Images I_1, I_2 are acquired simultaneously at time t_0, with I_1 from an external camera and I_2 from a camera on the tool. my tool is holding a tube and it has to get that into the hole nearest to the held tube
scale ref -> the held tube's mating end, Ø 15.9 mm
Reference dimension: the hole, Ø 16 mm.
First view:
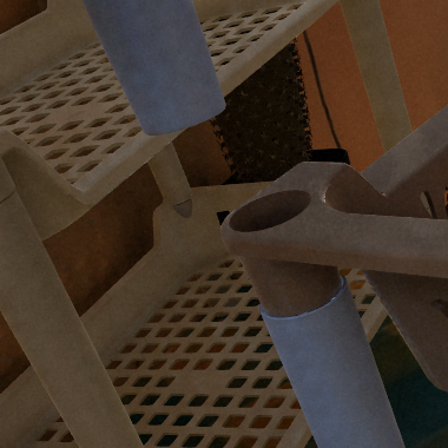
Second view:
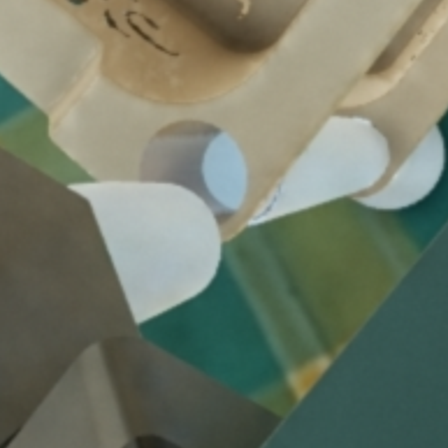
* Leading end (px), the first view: [185, 120]
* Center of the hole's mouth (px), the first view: [270, 210]
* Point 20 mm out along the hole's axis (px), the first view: [233, 111]
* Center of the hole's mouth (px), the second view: [191, 175]
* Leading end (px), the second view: [166, 241]
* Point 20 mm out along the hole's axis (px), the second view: [151, 179]
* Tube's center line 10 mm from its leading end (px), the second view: [136, 248]
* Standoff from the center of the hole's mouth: 21.5 mm
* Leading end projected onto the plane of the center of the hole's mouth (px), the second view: [208, 231]
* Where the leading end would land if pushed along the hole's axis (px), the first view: [229, 226]
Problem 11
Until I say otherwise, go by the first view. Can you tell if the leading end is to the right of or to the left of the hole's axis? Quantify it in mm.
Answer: 8.3 mm left
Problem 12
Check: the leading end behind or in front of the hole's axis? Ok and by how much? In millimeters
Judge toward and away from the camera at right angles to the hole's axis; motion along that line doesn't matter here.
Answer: 0.6 mm in front
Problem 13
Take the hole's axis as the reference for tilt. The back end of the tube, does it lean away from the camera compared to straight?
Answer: Yes
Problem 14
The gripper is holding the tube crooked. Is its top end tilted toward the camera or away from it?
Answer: away
